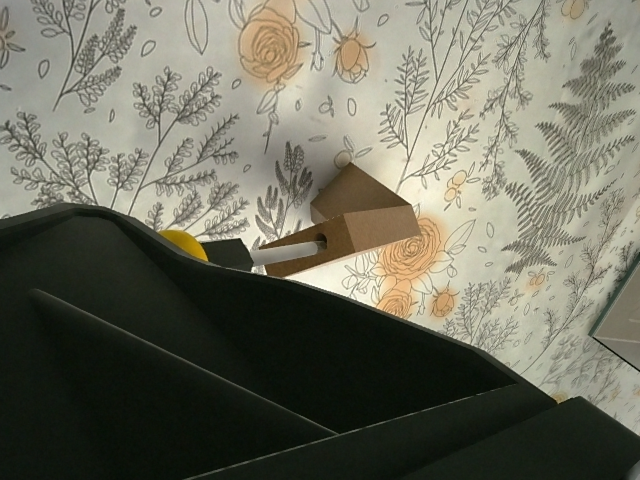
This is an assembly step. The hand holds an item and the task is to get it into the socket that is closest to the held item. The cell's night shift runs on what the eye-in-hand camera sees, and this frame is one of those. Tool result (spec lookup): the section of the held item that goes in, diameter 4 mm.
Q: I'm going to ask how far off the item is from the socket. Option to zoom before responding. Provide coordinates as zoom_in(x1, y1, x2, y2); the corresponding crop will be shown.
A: zoom_in(270, 200, 370, 300)
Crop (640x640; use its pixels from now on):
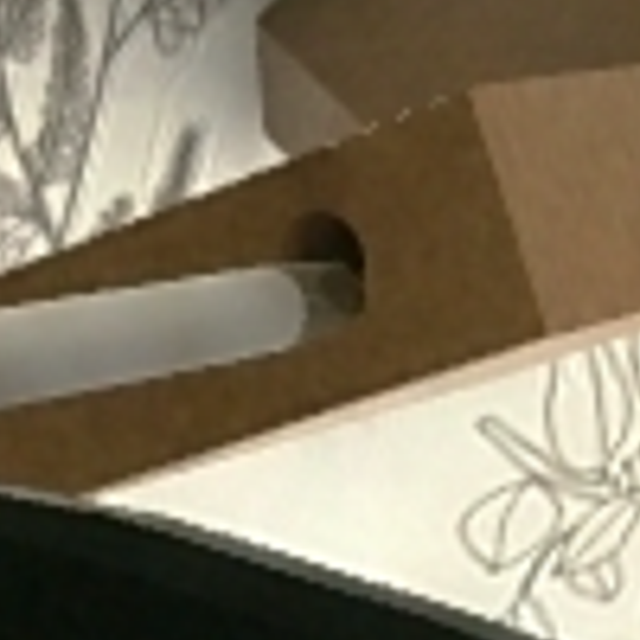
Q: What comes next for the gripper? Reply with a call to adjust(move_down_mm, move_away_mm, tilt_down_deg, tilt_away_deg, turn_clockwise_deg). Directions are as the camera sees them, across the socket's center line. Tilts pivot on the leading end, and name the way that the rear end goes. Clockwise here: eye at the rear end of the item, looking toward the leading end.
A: adjust(-2.0, 3.6, 1, 1, 0)
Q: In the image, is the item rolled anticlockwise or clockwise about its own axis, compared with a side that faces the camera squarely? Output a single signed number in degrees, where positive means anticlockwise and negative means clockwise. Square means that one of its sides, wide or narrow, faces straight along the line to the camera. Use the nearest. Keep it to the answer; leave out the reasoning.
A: 8
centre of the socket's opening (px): (321, 260)
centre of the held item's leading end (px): (358, 293)
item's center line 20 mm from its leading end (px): (137, 332)
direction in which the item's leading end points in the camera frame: [0.49, -0.08, 0.87]
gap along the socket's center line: 3.2 mm
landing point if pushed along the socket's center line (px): (390, 285)
